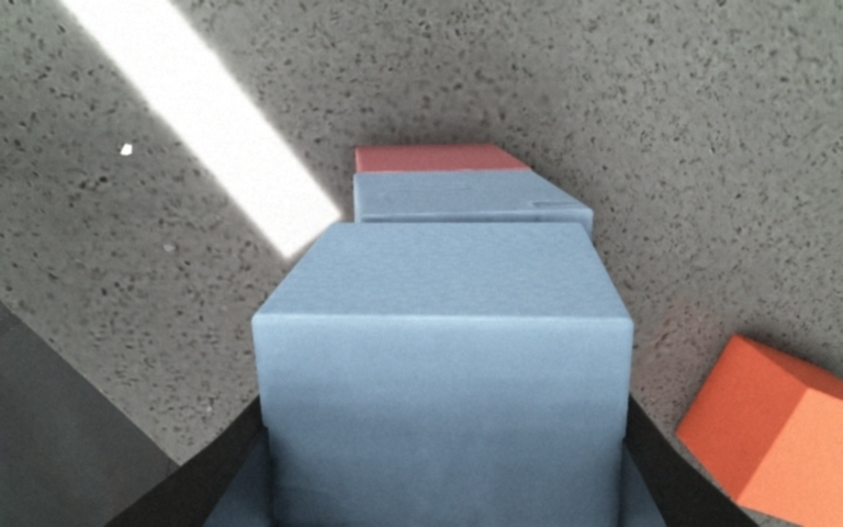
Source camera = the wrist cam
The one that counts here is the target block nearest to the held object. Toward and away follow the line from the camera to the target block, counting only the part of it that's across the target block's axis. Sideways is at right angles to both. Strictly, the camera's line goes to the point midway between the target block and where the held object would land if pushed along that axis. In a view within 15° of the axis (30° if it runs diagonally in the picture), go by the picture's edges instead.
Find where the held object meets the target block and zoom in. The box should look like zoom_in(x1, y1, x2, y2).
zoom_in(220, 0, 740, 520)
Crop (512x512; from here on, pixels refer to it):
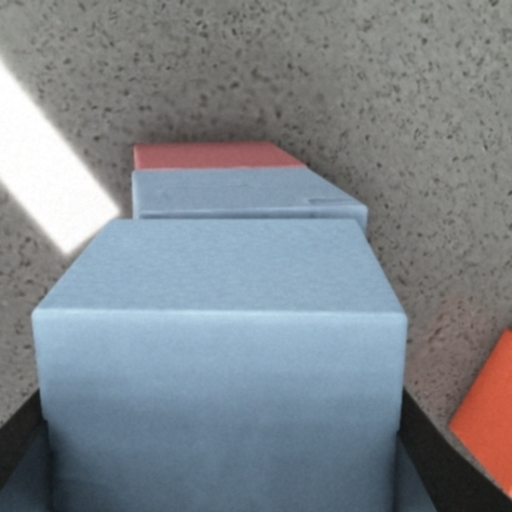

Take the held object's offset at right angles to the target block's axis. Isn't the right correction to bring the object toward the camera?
No

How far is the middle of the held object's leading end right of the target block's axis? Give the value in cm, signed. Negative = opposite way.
-0.66

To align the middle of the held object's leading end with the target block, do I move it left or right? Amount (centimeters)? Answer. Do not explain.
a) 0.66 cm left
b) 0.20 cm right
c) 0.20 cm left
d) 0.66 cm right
d

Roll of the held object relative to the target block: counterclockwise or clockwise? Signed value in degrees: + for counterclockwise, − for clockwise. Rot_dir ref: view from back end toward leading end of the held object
+2

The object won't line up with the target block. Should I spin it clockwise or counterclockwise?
Spin it 2° clockwise.

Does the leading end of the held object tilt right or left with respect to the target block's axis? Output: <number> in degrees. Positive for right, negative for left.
+11
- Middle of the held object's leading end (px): (231,334)
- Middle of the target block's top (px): (253,315)
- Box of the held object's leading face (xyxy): [108, 217, 357, 441]
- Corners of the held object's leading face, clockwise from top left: (108,217), (357,217), (346,441), (123,435)
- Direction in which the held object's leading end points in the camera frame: [0.09, -0.31, 0.95]
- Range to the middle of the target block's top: 16.9 cm
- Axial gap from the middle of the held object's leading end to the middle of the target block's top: 1.05 cm
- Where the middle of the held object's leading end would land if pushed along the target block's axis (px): (224,316)
